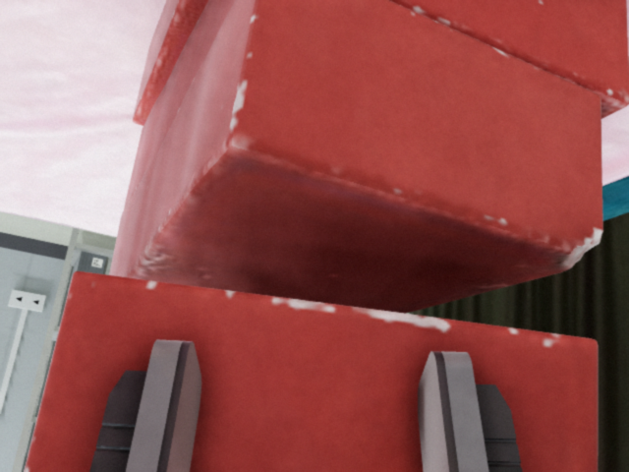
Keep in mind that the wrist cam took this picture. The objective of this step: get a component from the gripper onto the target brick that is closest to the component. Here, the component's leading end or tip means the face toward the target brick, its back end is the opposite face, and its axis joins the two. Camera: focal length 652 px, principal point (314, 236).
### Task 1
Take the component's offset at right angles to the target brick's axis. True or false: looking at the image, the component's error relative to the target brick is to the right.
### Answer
True
